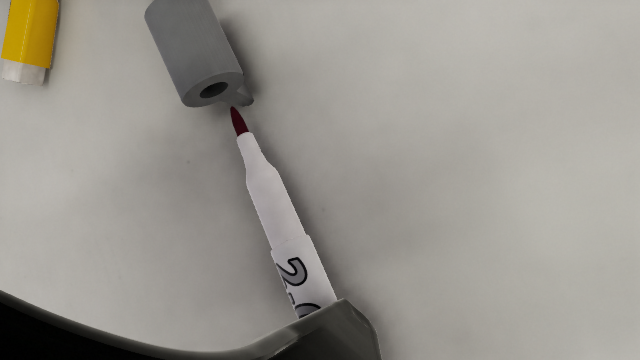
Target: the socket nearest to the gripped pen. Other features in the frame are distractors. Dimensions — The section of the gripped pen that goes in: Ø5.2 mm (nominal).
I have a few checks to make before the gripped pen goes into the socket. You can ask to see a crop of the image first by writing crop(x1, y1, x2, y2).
crop(150, 70, 320, 240)
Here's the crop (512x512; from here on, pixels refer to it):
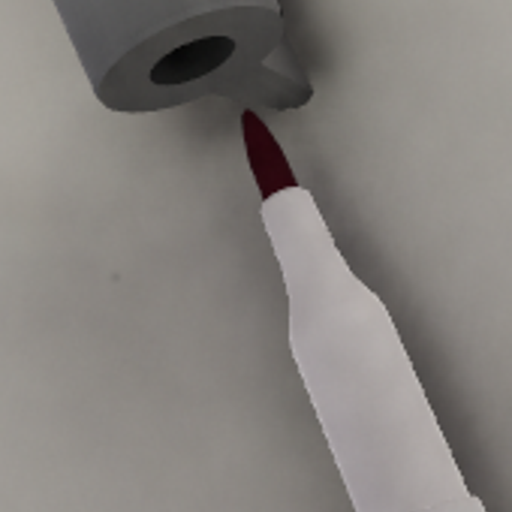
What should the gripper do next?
Swing the gripped pen's rear end 4 degrees to the far side, pivoting on its leading end. Move the gripped pen 2 mm left. Then push it straight in.
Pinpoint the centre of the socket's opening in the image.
(192, 61)
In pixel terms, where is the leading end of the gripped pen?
(245, 109)
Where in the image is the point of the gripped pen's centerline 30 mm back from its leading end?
(374, 412)
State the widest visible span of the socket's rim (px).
93 px
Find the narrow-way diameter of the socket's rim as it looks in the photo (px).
36 px
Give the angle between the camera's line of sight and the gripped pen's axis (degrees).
66 degrees
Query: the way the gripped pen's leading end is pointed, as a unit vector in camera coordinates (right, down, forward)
[-0.40, -0.88, 0.25]
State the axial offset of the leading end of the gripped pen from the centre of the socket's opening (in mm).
6 mm
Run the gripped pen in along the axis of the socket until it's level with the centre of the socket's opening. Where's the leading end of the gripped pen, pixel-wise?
(218, 52)
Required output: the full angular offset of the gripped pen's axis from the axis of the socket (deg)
4 degrees
